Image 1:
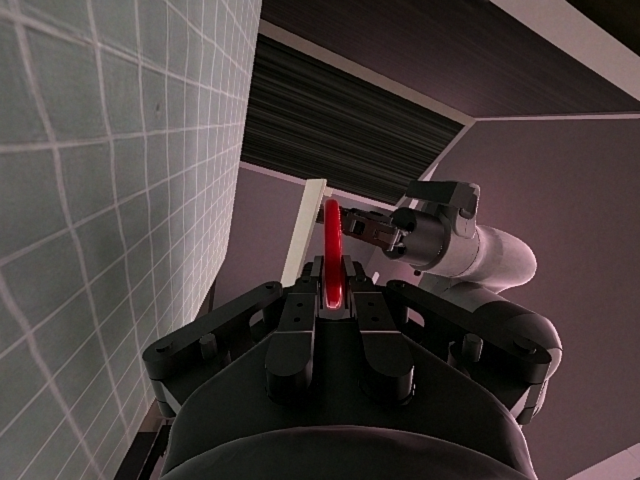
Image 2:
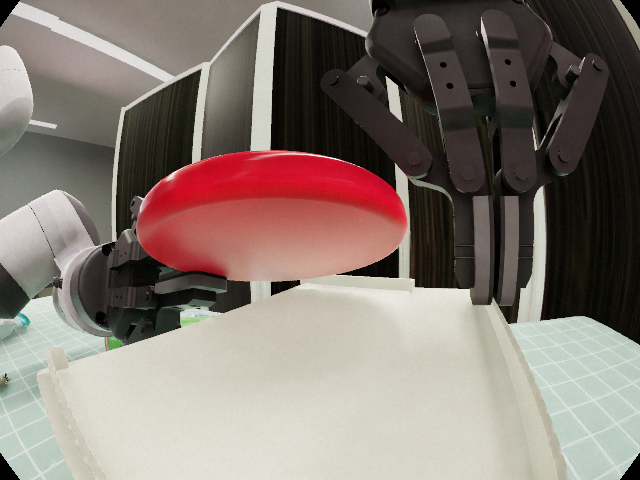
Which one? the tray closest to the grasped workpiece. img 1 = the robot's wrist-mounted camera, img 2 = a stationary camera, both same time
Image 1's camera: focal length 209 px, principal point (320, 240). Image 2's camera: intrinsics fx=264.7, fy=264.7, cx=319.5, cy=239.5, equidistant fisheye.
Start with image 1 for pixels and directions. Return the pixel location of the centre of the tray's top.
(298, 247)
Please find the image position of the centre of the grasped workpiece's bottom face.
(325, 253)
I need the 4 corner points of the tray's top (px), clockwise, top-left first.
(309, 177), (327, 180), (282, 340), (281, 284)
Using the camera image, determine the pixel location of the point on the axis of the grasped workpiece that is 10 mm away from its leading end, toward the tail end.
(336, 253)
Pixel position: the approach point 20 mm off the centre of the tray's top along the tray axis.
(316, 251)
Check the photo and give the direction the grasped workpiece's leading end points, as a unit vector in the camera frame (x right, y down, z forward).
[-1.00, 0.02, 0.05]
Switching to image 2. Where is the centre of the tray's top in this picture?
(339, 336)
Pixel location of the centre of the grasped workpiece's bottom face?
(272, 258)
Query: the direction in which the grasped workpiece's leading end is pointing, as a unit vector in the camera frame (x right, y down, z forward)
[0.08, 0.94, -0.33]
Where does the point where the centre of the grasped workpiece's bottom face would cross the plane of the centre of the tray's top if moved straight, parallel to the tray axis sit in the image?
(275, 314)
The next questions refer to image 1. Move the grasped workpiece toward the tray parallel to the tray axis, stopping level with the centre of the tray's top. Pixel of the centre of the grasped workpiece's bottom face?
(303, 248)
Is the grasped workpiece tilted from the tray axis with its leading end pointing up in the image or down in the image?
down
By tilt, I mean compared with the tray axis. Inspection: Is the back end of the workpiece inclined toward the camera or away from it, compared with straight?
The back end is inclined 18° toward the camera.
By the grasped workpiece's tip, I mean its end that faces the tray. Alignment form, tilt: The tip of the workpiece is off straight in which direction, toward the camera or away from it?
The tip is off straight by 18° away from the camera.
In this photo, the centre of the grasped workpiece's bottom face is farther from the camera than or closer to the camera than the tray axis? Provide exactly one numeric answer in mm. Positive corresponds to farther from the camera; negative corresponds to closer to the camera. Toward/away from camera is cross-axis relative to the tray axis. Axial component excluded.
-31.9
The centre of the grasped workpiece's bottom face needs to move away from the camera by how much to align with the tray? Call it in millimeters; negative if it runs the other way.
31.9
